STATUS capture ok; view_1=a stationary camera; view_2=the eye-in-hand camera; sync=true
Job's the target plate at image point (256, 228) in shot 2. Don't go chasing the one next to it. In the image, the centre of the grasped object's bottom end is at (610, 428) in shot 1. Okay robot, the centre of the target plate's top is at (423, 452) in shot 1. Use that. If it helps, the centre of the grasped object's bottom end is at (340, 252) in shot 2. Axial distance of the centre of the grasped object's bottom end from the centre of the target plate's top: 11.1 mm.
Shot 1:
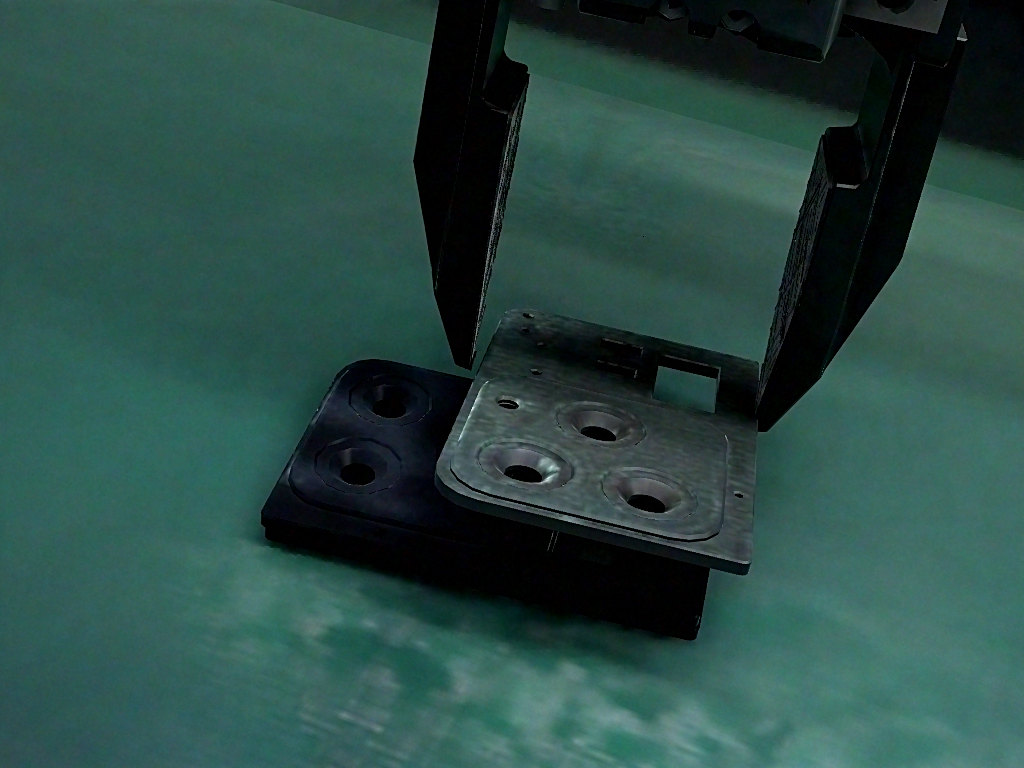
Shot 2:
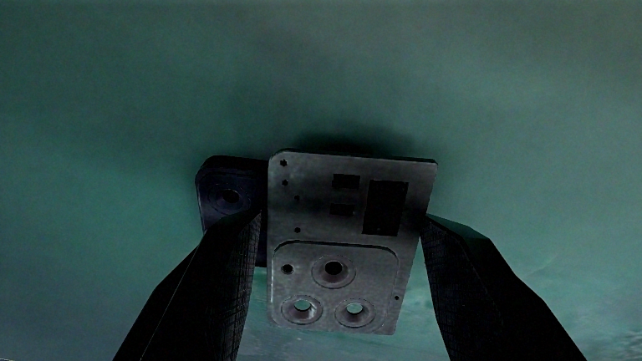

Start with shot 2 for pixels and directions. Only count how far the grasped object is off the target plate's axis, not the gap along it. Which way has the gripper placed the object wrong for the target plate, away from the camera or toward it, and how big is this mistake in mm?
Toward the camera, 6 mm.
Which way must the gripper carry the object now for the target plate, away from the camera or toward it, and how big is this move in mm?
Away from the camera, 6 mm.
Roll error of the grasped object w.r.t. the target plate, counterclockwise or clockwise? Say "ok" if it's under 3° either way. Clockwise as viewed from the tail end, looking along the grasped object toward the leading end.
ok
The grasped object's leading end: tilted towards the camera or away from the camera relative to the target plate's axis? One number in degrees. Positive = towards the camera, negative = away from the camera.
-10
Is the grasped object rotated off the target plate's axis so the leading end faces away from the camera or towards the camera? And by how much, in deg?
10° away
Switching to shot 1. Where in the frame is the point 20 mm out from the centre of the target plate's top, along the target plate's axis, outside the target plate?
(432, 360)
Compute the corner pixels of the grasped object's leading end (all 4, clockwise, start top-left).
(505, 313), (757, 372), (748, 577), (423, 499)
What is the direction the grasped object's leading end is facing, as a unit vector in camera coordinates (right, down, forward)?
[-0.18, 0.88, 0.44]
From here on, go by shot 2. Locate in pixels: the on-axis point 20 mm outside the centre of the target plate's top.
(243, 271)
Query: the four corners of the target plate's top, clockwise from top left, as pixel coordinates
(191, 169), (320, 184), (308, 275), (206, 263)
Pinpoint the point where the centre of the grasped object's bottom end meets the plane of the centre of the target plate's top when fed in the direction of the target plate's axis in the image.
(340, 230)
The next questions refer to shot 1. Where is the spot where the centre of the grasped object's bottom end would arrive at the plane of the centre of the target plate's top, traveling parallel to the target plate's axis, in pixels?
(601, 477)
